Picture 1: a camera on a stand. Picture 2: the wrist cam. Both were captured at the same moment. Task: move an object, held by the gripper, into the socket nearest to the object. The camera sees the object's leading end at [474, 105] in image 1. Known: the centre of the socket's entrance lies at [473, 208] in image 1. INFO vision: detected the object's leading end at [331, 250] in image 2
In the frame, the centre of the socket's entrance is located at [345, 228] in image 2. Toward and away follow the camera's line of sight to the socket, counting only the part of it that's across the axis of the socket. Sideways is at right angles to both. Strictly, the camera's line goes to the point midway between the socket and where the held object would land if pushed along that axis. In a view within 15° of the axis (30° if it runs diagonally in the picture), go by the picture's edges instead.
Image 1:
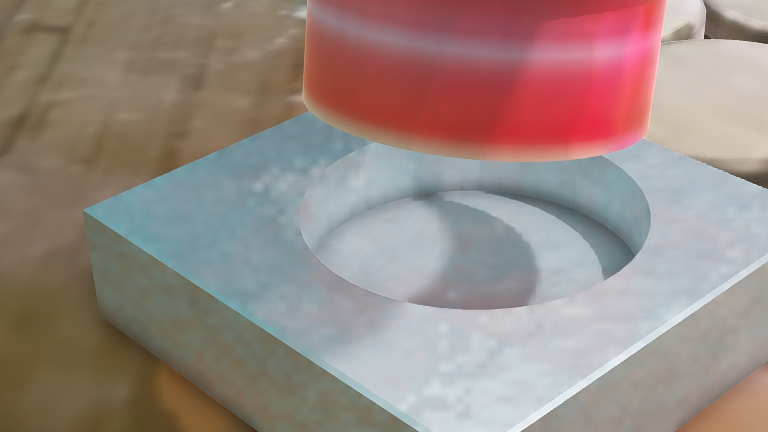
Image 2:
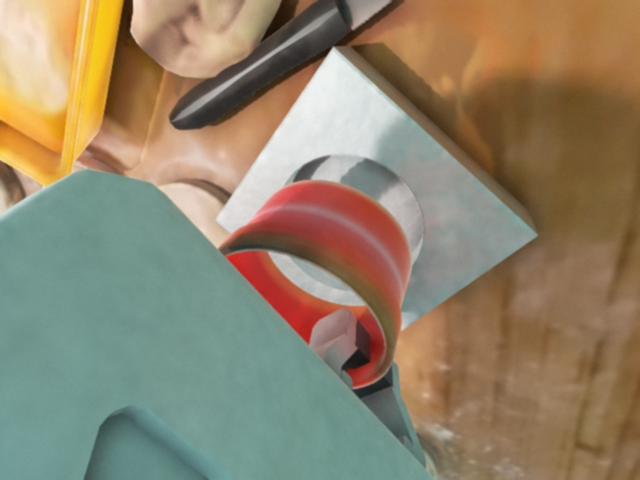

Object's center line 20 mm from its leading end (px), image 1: [484, 1]
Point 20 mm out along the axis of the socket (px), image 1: [474, 119]
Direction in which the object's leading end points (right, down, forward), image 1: [-0.07, 0.93, 0.36]
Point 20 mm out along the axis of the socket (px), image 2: [334, 248]
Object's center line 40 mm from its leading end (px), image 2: [291, 324]
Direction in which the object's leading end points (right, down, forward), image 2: [0.36, -0.60, 0.72]
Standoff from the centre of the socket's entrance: 23.5 mm
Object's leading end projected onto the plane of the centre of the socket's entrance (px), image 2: [345, 226]
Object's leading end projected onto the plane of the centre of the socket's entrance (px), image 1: [474, 211]

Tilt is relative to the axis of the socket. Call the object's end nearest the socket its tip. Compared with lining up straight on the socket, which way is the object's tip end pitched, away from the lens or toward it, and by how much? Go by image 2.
Toward the lens, 12°

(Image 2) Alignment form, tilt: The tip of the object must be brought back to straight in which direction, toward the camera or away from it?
The tip must be brought back 12° away from the camera.

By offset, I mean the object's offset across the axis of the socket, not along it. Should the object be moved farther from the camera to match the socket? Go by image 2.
Yes

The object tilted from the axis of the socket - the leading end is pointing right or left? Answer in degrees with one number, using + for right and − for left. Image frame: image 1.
-5

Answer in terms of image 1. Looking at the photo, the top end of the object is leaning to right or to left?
right
